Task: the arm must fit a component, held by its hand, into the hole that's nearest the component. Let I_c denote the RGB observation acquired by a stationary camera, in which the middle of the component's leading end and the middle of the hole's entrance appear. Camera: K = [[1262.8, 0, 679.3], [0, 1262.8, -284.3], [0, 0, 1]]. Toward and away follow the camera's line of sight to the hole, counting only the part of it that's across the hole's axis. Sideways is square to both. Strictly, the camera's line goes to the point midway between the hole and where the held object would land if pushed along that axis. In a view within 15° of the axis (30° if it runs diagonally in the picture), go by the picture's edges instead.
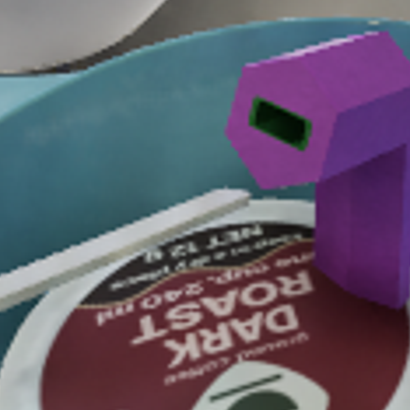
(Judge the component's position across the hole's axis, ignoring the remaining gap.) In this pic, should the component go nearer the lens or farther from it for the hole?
Nearer
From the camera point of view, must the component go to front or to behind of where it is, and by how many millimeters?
To front, 8 mm
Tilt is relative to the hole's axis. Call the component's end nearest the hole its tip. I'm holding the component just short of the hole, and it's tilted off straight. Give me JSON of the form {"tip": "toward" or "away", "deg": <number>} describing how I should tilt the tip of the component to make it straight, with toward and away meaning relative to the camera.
{"tip": "away", "deg": 4.7}
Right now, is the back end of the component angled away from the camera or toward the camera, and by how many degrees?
Away from the camera, 4.7 degrees
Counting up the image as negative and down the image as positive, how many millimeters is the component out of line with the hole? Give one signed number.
+5 mm
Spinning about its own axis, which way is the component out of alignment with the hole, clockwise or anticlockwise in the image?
It's out anticlockwise.
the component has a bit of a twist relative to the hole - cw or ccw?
ccw
